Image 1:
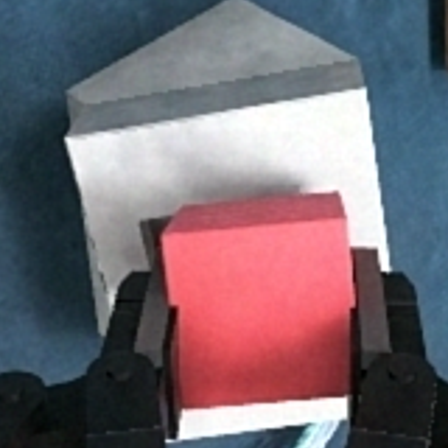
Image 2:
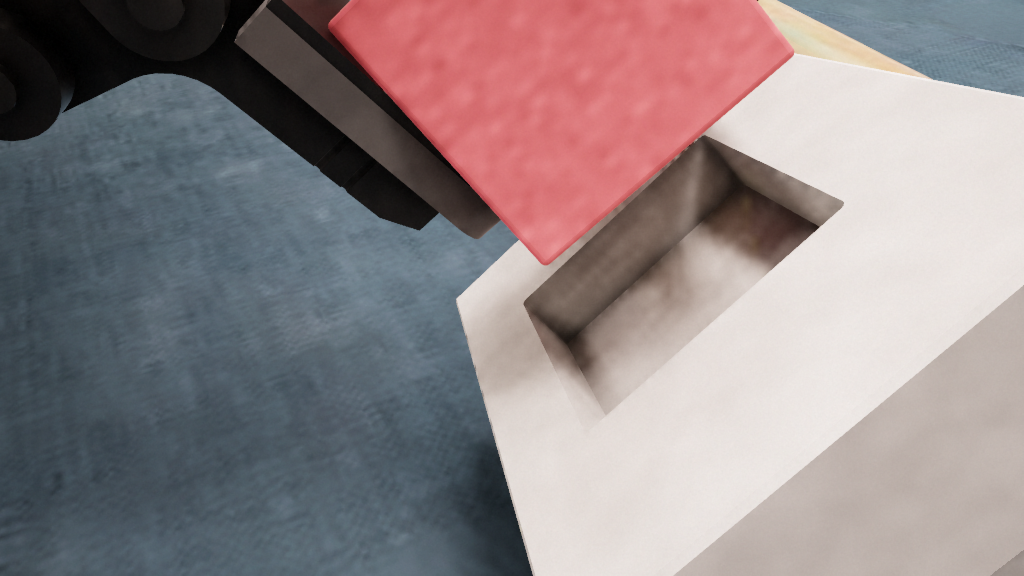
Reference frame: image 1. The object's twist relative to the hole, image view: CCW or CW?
CW
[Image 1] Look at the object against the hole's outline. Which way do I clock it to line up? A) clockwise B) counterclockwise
B
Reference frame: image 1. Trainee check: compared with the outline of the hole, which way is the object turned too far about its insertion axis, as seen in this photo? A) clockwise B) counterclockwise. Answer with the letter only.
A
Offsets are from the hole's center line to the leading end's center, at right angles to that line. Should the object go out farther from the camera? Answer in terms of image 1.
Yes
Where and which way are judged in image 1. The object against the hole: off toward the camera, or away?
toward the camera
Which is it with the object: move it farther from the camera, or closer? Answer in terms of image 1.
Move it farther from the camera, 7 mm.
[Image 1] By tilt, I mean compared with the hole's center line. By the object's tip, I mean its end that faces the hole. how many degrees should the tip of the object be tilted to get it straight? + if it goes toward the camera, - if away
+13°
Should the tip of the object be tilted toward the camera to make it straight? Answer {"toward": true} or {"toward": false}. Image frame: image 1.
{"toward": true}
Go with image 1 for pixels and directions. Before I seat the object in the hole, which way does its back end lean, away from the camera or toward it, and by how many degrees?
Toward the camera, by 13 degrees.
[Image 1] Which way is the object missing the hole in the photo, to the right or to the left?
It's missing it to the right.
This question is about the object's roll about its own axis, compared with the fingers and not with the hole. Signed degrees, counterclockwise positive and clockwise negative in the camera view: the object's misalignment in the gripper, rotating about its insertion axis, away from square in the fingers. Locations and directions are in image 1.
6°
